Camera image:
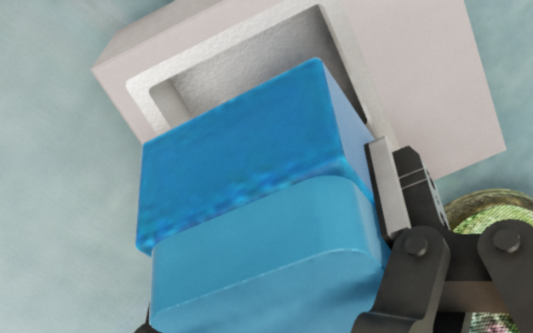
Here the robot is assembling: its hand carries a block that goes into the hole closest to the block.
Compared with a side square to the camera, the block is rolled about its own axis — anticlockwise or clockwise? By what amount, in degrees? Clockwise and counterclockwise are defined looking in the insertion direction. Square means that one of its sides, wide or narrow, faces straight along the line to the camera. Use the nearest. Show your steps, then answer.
Across its leading end, its midline runs from x=198, y=189 to x=360, y=117
Square to the camera, that would run from x=182, y=167 to x=367, y=142
So it's rolled about 25° anticlockwise
Final answer: 25 degrees anticlockwise
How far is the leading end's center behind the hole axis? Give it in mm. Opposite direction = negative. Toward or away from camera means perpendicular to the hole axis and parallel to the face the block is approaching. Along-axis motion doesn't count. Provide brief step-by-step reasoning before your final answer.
Leading end at x=275, y=155, hole at x=273, y=126
Gap along the axis ≈ 21.3 mm
Pushed straight in, it lands at x=270, y=128
Its miss has a component of 1.2 px away from the viewer
Scale that way ≈ 2.45 px/mm
Offset = 1.2 / 2.45 = 0.5 mm
Final answer: 0.5
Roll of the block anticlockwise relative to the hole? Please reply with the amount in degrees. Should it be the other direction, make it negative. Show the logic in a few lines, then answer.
Across its leading end, its midline runs from x=198, y=189 to x=360, y=117
Matched to the hole, that would run from x=193, y=184 to x=364, y=123
So it's rolled about 6° anticlockwise
Final answer: 6
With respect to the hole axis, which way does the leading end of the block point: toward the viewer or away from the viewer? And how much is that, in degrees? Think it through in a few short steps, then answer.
Leading end at x=275, y=155
50 mm back along its center line: x=293, y=292
If it were straight, that would be at x=288, y=246
The difference has a component of 55.5 px away from the viewer
At about 2.9 px/mm, that's 55.5 / 2.9 = 19.1 mm
Its back end leans asin(19.1 / 50) = 22° that way, so its leading end points toward the viewer
Final answer: 22 degrees toward
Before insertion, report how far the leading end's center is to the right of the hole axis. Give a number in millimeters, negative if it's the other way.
-1.1
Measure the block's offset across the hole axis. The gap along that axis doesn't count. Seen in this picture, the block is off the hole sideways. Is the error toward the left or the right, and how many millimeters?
Toward the left, 1.1 mm
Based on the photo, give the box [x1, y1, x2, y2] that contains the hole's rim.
[145, 1, 389, 227]
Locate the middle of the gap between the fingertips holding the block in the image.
x=286, y=202
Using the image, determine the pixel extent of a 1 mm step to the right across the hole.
2.7
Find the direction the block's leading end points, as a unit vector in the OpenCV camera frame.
[-0.10, -0.78, 0.61]
